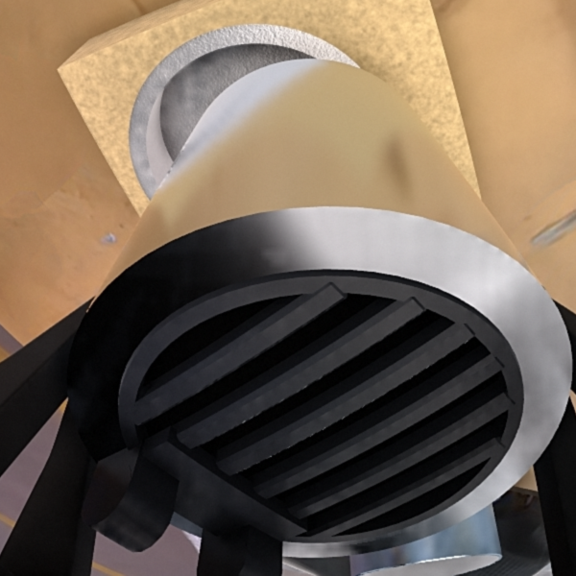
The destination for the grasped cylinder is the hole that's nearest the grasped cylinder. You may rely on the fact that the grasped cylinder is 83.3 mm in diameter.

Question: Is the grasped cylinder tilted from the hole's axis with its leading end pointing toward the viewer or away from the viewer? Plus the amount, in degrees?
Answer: Away, 10°
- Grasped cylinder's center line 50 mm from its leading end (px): (313, 260)
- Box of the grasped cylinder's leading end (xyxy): [185, 58, 432, 289]
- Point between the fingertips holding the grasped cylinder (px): (318, 320)
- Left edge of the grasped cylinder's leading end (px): (184, 177)
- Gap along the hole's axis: 22.9 mm

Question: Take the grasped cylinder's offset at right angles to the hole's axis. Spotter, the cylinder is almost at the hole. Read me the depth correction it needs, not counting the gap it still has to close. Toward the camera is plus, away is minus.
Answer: -2.3 mm

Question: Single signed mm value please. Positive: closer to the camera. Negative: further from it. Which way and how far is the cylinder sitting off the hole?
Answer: 2.3
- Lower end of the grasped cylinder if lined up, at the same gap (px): (254, 187)
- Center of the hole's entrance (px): (258, 153)
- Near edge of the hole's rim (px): (260, 43)
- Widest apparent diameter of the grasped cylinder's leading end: 248 px
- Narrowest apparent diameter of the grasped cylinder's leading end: 229 px
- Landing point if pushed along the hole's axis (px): (308, 150)

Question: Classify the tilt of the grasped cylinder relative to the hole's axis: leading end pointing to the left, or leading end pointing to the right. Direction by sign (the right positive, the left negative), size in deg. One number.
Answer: 1

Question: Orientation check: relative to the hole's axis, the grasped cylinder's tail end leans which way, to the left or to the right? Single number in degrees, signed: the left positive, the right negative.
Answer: 1
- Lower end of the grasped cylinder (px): (309, 183)
